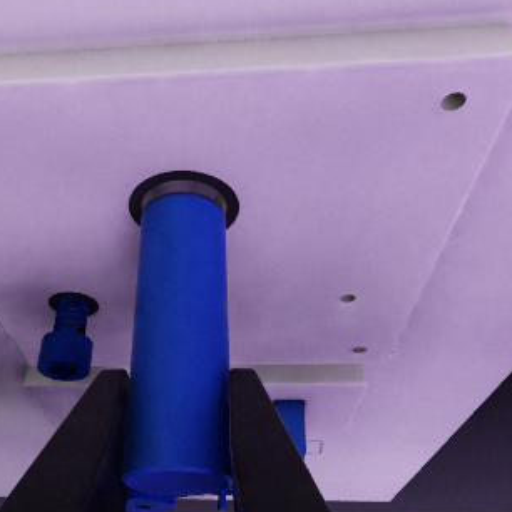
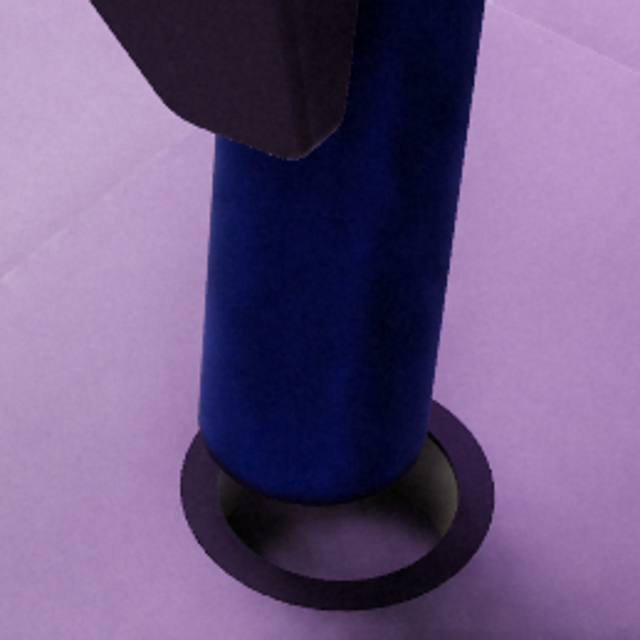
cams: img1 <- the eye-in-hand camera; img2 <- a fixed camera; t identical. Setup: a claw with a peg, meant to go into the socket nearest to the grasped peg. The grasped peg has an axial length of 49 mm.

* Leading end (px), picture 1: x=183, y=216
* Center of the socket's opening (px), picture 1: x=183, y=208
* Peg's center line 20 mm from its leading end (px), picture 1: x=181, y=307
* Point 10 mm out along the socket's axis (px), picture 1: x=182, y=249
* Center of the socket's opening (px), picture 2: x=338, y=485
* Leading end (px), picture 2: x=312, y=423
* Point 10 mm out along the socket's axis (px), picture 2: x=347, y=385
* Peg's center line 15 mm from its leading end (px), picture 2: x=328, y=267
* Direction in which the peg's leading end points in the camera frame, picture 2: [-0.11, 0.81, 0.58]
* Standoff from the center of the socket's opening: 4 mm
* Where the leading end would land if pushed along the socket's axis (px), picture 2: x=309, y=465
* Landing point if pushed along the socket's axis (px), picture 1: x=183, y=200
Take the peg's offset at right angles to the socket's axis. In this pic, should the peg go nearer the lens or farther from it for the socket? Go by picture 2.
Nearer
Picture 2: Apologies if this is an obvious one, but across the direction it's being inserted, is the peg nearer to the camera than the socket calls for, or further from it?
further
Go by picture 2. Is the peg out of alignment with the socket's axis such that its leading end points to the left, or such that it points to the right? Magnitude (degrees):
Left, 0.6°
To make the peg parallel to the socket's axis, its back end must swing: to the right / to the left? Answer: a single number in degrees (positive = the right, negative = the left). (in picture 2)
-0.6
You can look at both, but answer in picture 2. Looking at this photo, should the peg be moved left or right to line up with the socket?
It should be moved right.
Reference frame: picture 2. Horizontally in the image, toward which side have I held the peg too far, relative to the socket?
The left.
